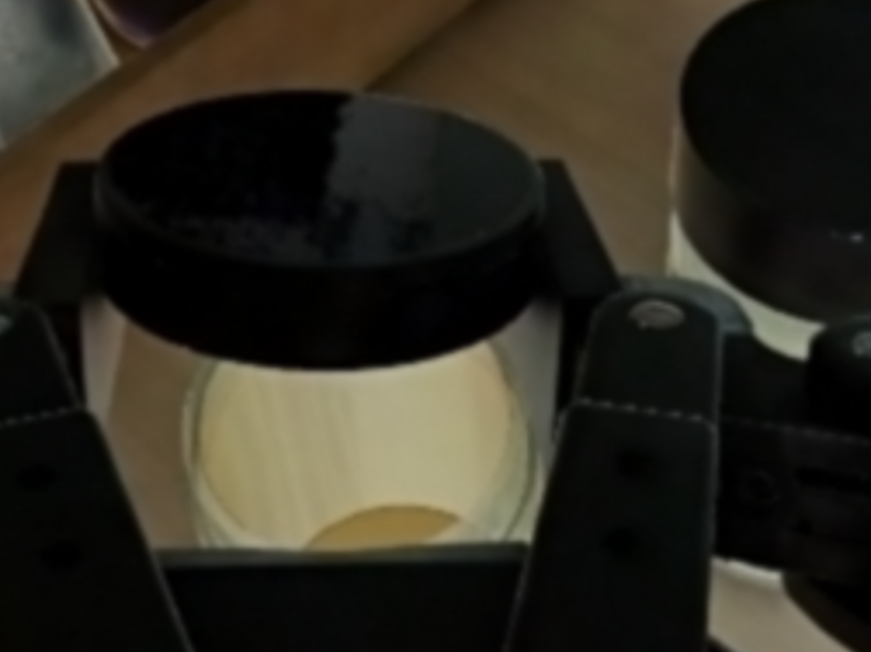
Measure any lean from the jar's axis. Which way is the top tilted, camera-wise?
Away from the camera.

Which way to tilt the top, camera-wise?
Toward the camera.

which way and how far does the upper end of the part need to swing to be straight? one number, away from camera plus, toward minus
-26°

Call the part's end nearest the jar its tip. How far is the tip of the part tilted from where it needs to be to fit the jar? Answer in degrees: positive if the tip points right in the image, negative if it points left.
-13°

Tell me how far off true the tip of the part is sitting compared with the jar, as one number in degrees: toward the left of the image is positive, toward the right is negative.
13°

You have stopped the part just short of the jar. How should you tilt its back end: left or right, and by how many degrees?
Left, 13°
